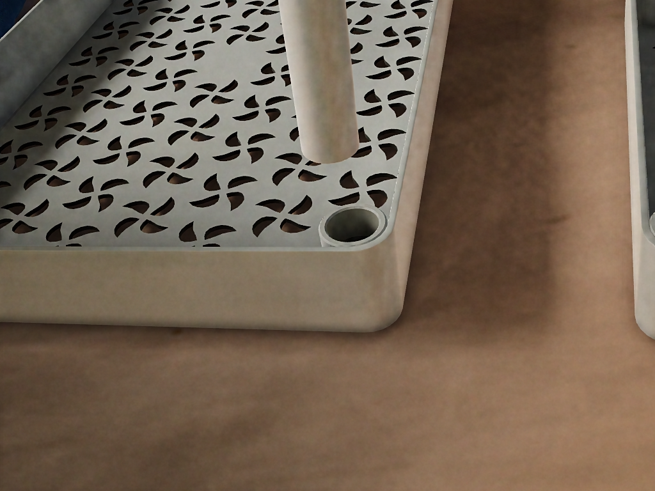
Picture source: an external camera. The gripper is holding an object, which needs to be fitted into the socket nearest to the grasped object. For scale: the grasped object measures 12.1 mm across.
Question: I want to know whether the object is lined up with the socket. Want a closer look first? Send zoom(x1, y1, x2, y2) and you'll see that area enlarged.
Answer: zoom(210, 0, 540, 330)
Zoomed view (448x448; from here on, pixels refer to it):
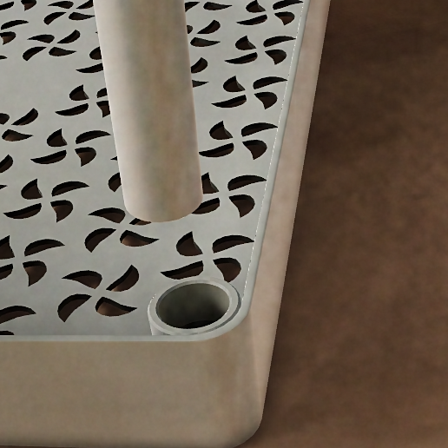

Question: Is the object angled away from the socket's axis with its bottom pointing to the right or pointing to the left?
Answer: left

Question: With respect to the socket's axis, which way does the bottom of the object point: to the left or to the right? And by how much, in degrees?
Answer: 3° left

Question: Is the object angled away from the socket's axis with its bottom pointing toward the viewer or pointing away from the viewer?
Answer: away

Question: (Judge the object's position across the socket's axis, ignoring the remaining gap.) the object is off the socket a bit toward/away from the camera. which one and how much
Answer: toward, 3.8 mm

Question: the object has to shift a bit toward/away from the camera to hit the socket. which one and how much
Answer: away, 3.8 mm

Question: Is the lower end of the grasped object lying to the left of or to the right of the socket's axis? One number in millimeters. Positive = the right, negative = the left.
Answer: -1.6

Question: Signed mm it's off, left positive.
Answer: 1.6 mm

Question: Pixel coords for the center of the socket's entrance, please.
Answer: (193, 304)

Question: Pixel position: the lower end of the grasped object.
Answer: (163, 200)

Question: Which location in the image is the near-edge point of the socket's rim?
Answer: (197, 326)

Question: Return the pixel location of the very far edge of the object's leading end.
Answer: (160, 178)

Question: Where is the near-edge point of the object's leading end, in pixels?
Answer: (168, 223)

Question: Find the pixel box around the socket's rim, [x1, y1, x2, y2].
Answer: [158, 281, 228, 327]

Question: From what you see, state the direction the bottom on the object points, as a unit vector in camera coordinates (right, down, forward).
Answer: [0.11, 0.74, 0.66]

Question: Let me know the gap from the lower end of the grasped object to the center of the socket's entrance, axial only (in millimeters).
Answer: 24.2

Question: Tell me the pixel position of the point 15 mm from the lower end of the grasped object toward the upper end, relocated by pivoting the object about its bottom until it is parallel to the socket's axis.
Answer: (147, 114)

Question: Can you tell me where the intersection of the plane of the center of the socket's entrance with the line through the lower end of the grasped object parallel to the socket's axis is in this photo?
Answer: (186, 319)

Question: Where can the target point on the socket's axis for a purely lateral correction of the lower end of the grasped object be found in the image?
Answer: (171, 185)

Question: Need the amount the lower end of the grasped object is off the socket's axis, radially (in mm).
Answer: 4.2

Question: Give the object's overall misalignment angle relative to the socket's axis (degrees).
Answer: 3
